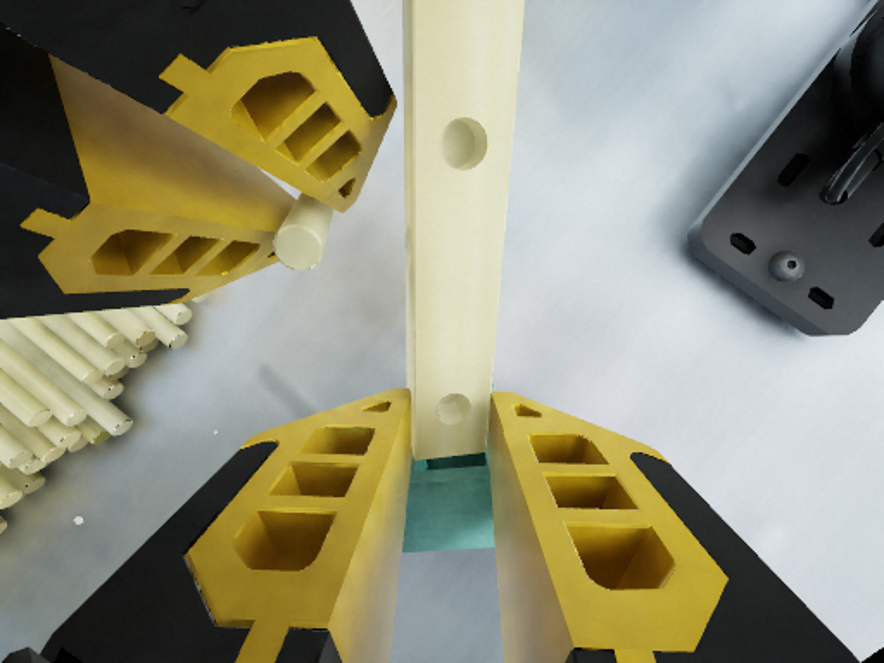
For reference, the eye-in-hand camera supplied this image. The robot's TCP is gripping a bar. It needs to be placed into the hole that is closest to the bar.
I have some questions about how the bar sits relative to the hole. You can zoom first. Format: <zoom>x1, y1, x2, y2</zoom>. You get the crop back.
<zoom>150, 143, 670, 663</zoom>
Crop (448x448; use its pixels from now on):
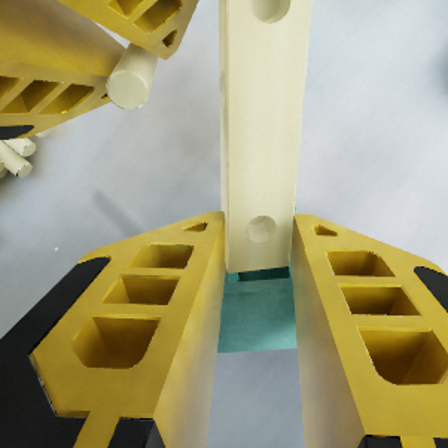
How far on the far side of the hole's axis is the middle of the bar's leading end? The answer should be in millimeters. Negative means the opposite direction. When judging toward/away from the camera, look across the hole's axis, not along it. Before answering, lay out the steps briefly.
Leading end at [254, 254], hole at [259, 262]
Gap along the axis ≈ 10.9 mm
Pushed straight in, it lands at [258, 282]
Its miss has a component of 19.9 px nearer to the camera
Scale that way ≈ 2.29 px/mm
Offset = 19.9 / 2.29 = 8.7 mm
=> -8.7
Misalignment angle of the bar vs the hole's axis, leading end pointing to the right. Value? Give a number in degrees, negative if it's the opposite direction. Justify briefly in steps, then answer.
Leading end at [254, 254]
50 mm back along its center line: [260, 79]
If it were straight, that would be at [225, 82]
The difference has a component of 34.7 px to the right
At about 4.39 px/mm, that's 34.7 / 4.39 = 7.9 mm
Its rear end leans asin(7.9 / 50) = 9° that way, so its leading end points to the left
=> -9
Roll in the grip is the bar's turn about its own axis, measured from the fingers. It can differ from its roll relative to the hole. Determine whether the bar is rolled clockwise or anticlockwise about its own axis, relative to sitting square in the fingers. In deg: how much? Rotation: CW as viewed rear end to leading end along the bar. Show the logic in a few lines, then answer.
Across its leading end, its midline runs from [224, 257] to [283, 251]
Square in the fingers, that would run from [224, 253] to [284, 255]
So it's rolled about 13° anticlockwise
=> Anticlockwise, 13°
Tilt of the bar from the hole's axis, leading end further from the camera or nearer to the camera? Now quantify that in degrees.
Nearer, 1°
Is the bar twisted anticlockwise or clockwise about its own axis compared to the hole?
Anticlockwise
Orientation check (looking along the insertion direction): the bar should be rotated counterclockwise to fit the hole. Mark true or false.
False
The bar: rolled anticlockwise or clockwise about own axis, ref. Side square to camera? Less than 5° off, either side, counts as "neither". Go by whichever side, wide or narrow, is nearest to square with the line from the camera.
Anticlockwise
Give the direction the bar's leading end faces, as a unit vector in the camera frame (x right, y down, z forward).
[-0.02, 0.91, 0.41]
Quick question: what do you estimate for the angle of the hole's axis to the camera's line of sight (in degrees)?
48°
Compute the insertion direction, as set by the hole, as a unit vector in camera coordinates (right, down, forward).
[0.13, 0.89, 0.44]
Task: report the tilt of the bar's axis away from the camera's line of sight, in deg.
51°
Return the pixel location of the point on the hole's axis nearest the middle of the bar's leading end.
[254, 235]
